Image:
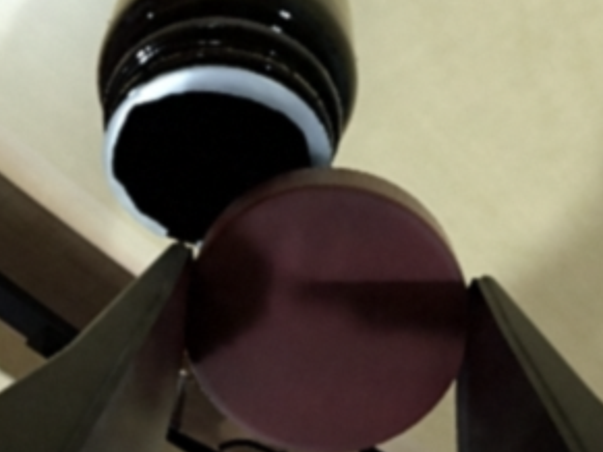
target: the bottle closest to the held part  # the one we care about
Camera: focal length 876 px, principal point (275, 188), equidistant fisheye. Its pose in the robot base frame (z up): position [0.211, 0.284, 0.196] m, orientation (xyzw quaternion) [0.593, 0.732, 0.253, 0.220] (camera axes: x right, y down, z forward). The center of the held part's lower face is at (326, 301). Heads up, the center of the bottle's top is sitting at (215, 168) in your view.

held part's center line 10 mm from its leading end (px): (326, 325)
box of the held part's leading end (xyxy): [190, 166, 462, 422]
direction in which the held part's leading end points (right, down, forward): [0.05, -0.21, 0.98]
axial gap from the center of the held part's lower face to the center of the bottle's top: 17.8 mm
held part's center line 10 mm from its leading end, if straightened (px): (327, 352)
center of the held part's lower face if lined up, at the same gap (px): (206, 245)
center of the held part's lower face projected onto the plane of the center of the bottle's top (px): (323, 222)

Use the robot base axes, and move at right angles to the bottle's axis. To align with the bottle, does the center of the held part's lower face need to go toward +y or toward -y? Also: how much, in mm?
19.1 mm -y

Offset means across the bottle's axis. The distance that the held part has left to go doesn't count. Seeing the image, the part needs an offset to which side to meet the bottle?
The left

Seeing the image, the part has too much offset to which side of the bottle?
The right

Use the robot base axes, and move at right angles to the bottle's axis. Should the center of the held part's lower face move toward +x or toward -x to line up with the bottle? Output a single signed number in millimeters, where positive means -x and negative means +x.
7.2

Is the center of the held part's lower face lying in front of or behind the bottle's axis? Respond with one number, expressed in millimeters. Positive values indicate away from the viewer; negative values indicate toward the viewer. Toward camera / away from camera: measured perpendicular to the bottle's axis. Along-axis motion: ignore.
10.3

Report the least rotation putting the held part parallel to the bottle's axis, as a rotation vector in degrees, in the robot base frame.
[-7, 26, 0]

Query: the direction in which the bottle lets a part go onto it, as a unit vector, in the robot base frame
[0.00, 0.00, -1.00]

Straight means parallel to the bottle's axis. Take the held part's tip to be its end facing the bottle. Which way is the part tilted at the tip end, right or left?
Right

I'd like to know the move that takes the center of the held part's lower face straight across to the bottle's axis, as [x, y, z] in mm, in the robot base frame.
[-7.2, -19.1, 0.0]

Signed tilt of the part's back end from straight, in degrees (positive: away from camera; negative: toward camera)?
-27°
